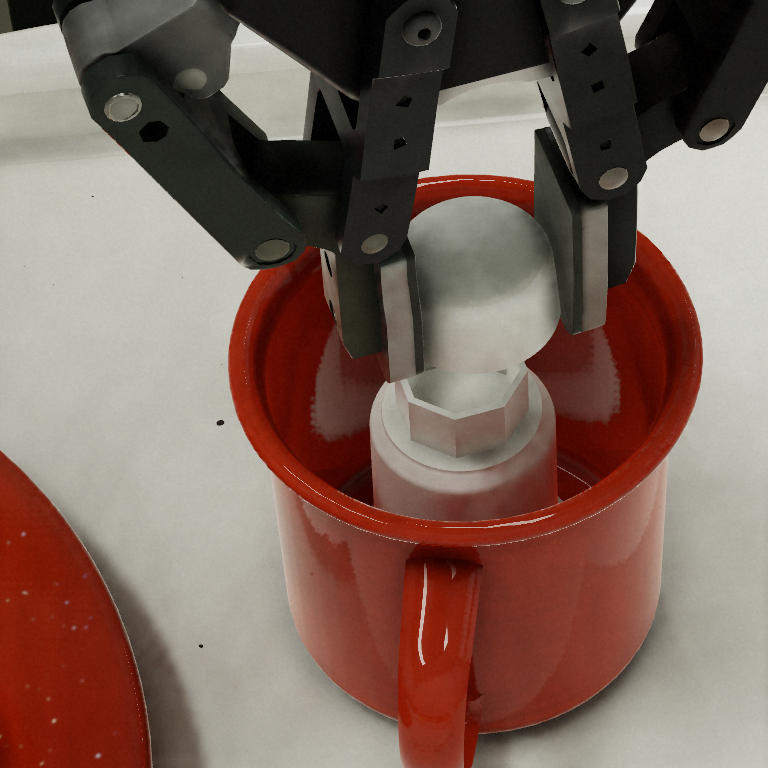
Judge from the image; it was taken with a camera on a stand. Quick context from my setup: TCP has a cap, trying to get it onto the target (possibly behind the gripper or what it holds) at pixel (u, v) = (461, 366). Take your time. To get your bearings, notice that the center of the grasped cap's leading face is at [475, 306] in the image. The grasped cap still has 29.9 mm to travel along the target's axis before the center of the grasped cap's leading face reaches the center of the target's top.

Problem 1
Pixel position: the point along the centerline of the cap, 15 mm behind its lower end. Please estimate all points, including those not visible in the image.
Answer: [472, 254]
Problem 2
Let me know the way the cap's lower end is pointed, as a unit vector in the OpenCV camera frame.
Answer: [0.06, 0.62, 0.79]
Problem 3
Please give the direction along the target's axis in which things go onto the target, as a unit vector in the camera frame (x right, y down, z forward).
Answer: [0.05, 0.63, 0.78]
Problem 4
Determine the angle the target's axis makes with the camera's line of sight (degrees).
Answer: 39°
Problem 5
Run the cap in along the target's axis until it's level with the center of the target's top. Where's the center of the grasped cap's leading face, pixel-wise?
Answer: [478, 406]
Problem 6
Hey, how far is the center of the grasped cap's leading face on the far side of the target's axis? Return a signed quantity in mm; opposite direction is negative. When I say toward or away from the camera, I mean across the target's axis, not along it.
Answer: -10.1
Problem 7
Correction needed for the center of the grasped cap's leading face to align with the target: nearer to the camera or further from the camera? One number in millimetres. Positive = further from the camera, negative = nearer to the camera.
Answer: +10.1
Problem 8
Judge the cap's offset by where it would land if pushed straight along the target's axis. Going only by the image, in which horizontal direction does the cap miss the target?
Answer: Rightward
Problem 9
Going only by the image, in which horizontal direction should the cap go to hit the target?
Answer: Leftward
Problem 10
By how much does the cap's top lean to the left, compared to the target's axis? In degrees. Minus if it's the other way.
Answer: +1
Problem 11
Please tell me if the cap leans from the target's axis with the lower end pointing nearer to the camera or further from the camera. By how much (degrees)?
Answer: Further, 1°
